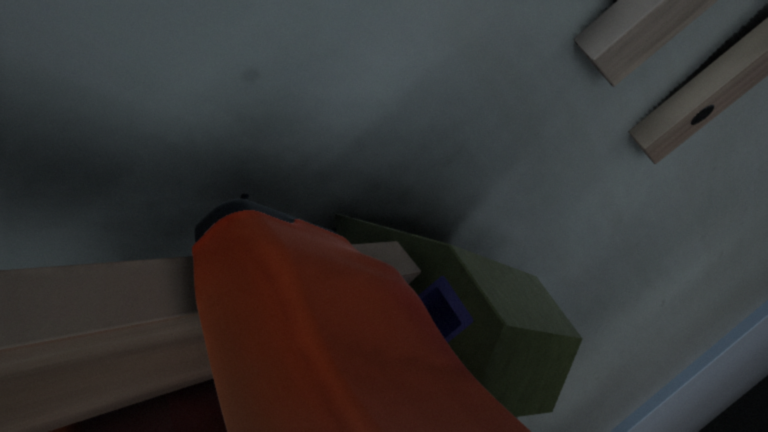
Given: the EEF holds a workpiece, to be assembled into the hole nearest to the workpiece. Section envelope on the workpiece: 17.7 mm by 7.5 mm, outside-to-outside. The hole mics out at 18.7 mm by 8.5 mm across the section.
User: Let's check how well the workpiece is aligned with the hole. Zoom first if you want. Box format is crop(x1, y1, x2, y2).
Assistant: crop(200, 92, 540, 432)
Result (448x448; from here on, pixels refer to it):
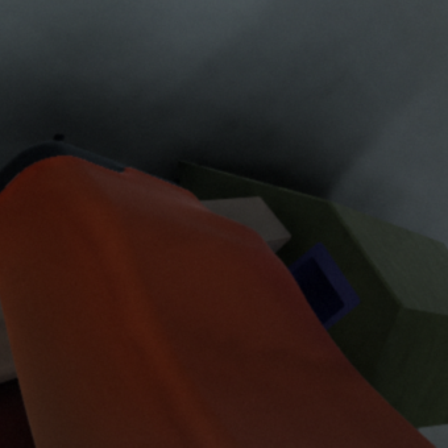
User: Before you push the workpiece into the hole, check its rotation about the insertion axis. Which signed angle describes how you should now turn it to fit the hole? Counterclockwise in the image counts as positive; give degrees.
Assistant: -2°
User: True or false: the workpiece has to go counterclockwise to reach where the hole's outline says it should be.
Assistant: False.
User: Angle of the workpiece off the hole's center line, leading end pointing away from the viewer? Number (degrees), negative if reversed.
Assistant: 7
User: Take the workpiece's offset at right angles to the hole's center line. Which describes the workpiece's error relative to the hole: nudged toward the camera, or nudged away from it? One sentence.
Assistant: It's nudged away from the camera.
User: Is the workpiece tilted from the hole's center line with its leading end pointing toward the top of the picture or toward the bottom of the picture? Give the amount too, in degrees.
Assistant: Up, 10°
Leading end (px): x=232, y=257
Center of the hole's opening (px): x=278, y=322
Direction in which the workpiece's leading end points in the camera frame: [0.40, 0.00, 0.91]
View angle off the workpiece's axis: 25°
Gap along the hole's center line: 4 mm
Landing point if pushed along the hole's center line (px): x=246, y=260
